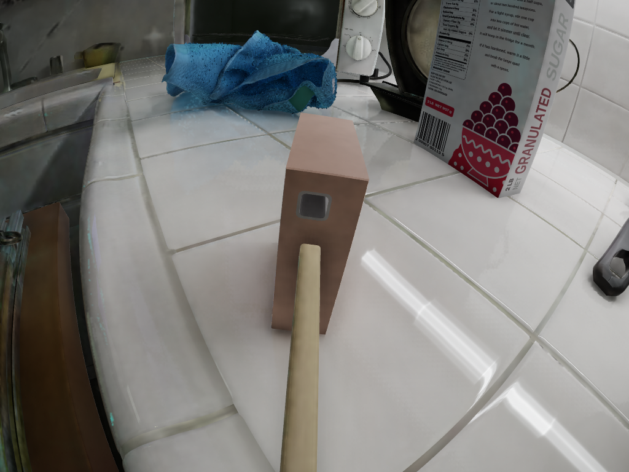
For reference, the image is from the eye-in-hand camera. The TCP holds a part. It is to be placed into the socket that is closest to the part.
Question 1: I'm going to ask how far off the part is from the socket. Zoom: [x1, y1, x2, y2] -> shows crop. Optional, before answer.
[210, 140, 460, 390]
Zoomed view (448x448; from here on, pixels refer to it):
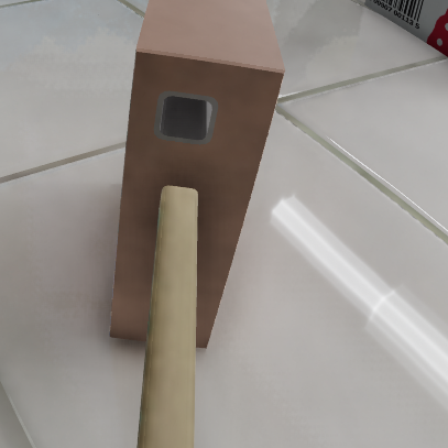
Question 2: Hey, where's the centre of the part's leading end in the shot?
(178, 200)
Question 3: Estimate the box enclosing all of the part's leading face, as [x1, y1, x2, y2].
[158, 184, 198, 214]
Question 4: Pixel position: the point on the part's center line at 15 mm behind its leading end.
(172, 311)
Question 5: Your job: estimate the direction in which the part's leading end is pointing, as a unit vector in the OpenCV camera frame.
[0.02, -0.61, 0.79]
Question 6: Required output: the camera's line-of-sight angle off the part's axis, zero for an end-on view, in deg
41 deg
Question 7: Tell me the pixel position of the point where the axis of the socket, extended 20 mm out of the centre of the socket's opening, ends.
(178, 232)
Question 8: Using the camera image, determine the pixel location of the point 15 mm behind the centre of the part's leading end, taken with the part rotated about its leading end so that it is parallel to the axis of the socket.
(171, 309)
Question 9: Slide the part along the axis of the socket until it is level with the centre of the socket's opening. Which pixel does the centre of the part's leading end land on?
(182, 138)
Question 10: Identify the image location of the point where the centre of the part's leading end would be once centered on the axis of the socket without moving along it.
(181, 178)
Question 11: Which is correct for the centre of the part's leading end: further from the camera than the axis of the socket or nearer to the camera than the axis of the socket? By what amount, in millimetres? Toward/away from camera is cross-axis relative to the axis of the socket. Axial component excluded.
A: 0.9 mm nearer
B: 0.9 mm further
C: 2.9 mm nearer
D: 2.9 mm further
D
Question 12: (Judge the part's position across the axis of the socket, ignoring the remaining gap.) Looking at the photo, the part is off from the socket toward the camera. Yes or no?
No
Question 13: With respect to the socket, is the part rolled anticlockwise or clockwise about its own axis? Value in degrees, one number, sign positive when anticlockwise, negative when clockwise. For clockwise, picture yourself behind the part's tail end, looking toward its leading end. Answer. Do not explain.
0
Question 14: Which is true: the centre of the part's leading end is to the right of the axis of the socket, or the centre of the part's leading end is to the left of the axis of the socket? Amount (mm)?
Left, 0.2 mm
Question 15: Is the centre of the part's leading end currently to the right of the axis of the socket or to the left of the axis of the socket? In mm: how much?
Left, 0.2 mm
